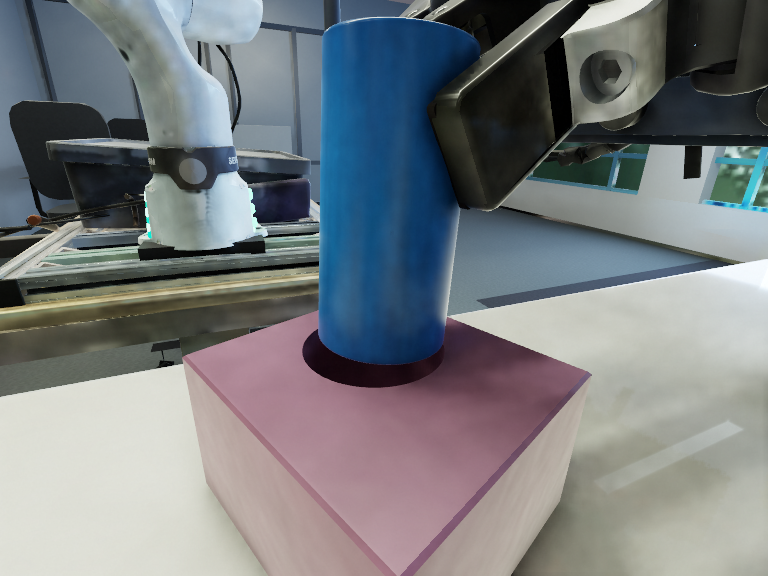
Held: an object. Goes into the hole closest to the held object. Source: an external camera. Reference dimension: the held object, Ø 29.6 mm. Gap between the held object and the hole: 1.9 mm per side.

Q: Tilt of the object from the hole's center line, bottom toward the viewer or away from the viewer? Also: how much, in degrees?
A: Toward, 3 degrees

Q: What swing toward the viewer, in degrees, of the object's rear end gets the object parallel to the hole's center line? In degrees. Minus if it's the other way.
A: 3

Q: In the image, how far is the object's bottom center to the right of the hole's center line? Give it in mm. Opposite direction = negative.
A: 1.7

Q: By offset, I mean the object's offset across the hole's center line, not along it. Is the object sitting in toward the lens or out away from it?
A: out

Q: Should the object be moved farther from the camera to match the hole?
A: No

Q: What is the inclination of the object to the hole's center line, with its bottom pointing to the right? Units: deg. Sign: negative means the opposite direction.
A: -3

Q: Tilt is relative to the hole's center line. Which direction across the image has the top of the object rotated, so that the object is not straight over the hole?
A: Right
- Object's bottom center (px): (381, 334)
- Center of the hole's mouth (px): (373, 345)
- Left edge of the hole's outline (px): (303, 344)
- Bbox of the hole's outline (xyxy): [302, 315, 444, 387]
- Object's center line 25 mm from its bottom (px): (388, 230)
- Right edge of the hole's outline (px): (443, 346)
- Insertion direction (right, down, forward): [-0.02, 0.93, 0.36]
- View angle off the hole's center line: 60 degrees
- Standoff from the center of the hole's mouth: 2.1 mm
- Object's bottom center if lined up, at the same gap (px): (373, 337)
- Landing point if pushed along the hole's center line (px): (380, 342)
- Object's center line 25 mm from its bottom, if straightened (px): (383, 231)
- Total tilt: 4 degrees
